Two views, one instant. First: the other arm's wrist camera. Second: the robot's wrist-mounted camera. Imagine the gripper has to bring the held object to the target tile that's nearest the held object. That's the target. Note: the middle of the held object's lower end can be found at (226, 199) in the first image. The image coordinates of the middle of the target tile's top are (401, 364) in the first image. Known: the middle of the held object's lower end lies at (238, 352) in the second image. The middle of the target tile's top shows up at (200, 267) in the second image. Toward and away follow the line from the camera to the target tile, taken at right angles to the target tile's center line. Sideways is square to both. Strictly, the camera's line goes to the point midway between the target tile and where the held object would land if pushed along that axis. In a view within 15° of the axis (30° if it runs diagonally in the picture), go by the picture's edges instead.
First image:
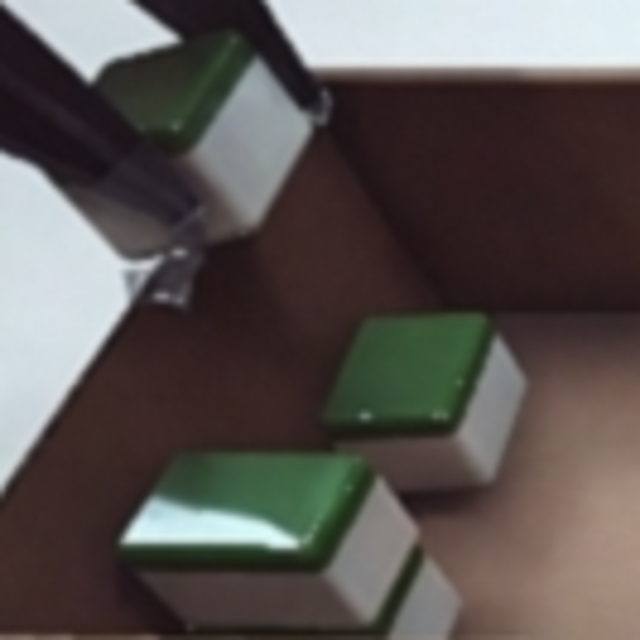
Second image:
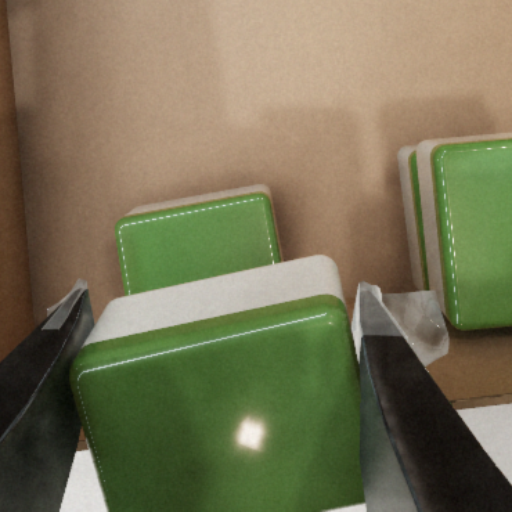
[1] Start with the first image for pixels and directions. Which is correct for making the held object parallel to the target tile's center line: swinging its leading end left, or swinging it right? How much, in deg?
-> Left, 6°
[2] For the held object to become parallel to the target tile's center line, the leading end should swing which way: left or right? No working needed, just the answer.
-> Left
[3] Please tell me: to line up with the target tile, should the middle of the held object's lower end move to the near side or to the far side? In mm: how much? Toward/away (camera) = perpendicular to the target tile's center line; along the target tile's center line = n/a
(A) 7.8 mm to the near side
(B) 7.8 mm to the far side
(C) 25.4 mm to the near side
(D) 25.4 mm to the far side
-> B
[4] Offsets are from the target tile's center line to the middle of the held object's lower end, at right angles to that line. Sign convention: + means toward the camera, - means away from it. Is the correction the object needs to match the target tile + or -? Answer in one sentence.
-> The correction is -.
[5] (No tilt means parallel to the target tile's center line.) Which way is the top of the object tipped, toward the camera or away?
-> away
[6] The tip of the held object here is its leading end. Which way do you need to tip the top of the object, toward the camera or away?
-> toward
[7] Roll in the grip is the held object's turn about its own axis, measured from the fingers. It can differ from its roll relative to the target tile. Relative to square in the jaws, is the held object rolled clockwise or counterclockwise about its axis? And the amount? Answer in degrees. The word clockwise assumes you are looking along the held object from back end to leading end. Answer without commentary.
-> Counterclockwise, 13°
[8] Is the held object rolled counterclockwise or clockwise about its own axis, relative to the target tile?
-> Counterclockwise
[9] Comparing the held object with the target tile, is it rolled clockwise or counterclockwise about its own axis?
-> Counterclockwise
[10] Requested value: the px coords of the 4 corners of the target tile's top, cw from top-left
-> (362, 314), (486, 309), (443, 417), (310, 423)
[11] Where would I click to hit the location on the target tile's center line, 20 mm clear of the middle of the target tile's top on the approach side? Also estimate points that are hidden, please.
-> (349, 287)
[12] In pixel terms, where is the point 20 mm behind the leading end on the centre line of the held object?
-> (143, 99)
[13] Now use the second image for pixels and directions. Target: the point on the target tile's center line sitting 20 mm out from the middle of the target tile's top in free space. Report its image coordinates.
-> (189, 291)
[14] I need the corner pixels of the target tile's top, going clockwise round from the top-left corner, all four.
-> (111, 221), (268, 193), (289, 313), (130, 341)
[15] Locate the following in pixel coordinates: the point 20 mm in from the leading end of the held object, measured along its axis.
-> (227, 429)
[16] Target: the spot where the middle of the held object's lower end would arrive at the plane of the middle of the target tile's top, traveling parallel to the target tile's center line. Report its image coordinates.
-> (249, 276)
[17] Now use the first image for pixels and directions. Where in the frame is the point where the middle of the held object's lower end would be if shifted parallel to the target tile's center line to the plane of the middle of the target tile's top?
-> (368, 397)
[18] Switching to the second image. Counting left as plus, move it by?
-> 13.5 mm
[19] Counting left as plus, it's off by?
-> -13.5 mm
